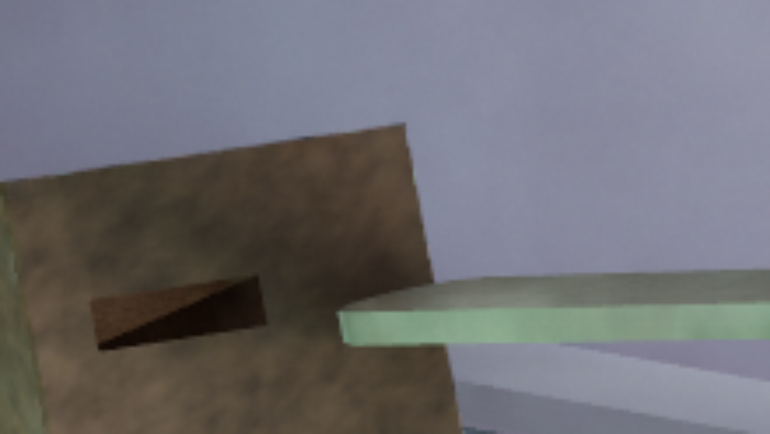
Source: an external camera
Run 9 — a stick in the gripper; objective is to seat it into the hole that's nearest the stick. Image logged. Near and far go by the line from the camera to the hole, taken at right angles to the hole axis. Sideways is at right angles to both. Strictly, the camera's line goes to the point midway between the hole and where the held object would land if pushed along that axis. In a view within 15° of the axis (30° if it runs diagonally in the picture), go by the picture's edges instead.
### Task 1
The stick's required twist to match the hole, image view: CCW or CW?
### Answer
CW

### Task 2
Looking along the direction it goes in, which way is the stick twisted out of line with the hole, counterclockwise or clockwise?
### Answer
It's twisted 5° counterclockwise out of line.

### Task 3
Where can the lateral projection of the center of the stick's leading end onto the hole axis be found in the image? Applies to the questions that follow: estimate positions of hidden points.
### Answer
(181, 311)

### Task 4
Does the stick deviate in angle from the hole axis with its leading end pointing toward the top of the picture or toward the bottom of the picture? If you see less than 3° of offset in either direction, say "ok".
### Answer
up

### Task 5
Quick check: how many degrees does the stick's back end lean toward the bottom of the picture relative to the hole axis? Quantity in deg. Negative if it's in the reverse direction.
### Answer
10

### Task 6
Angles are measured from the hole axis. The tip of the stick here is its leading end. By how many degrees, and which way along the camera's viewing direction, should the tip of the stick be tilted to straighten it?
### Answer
6° away from the camera

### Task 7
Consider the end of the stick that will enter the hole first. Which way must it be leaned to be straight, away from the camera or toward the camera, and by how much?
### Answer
Away from the camera, 6°

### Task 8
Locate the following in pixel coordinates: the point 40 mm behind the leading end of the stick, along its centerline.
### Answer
(722, 304)

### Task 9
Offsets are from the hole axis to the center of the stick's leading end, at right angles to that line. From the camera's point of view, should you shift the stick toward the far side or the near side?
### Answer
The near side

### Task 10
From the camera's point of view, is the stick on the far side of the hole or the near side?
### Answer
The far side

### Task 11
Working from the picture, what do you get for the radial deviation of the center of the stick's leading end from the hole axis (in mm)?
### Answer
12.6 mm
